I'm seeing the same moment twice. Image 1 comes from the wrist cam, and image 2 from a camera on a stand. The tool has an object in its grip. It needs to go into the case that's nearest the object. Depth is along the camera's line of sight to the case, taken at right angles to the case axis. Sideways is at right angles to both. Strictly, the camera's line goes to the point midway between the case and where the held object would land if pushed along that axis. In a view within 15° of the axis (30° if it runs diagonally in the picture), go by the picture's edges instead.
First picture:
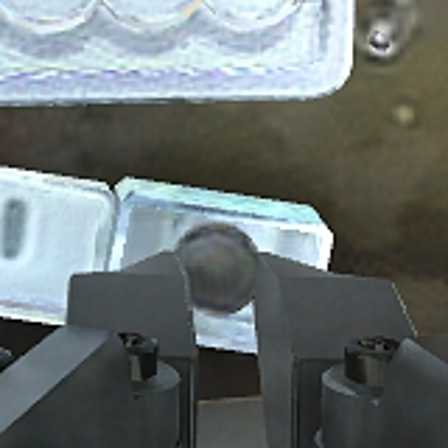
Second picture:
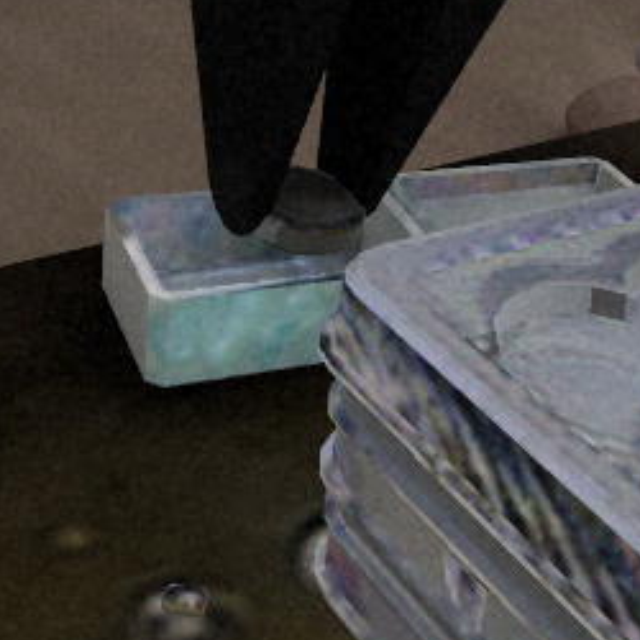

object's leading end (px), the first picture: (215, 265)
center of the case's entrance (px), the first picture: (216, 278)
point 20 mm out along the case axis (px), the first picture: (242, 332)
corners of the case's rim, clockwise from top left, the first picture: (131, 204), (323, 234), (300, 350), (109, 321)
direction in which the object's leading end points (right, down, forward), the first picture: [0.05, -0.05, 1.00]
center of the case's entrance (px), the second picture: (276, 232)
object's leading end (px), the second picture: (295, 224)
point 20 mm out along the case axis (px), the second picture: (298, 27)
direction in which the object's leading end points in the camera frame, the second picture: [-0.30, 0.86, 0.42]
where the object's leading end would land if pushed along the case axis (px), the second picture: (293, 242)
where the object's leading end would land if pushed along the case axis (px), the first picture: (212, 261)
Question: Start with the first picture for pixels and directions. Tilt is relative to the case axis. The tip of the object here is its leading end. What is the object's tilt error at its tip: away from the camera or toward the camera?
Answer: The tip is off by 8° away from the camera.
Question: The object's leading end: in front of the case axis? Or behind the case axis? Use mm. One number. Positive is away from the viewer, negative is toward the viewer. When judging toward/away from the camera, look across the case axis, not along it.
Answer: -2.2
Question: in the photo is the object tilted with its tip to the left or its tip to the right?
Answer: right
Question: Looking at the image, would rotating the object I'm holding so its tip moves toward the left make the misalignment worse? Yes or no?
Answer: No
